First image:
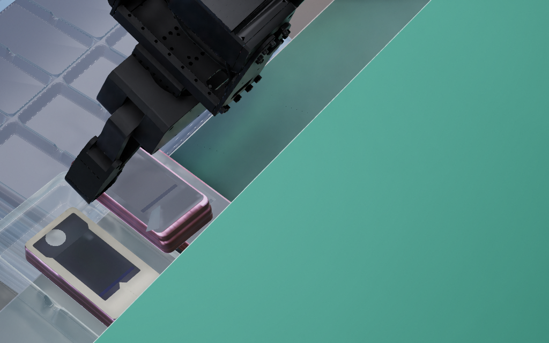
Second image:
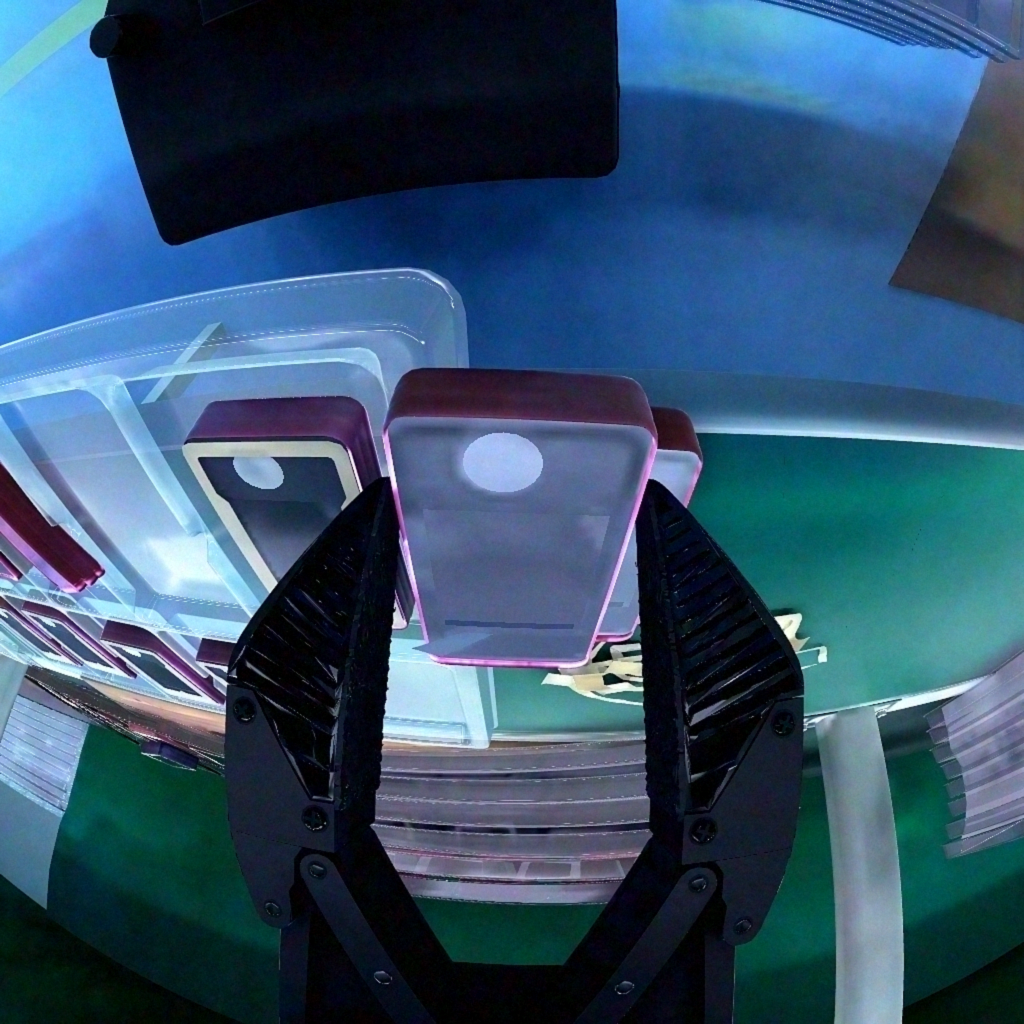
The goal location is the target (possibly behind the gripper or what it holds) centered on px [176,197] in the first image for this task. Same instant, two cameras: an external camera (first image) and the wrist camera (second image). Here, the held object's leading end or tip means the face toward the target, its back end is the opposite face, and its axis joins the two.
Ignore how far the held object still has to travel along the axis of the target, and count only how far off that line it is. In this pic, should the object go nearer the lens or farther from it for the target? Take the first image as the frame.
Farther
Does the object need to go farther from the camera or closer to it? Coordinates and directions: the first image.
Farther from the camera, by 3.2 mm.
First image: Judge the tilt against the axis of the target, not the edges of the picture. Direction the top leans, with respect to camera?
Away from the camera.
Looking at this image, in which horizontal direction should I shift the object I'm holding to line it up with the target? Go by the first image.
To the right.
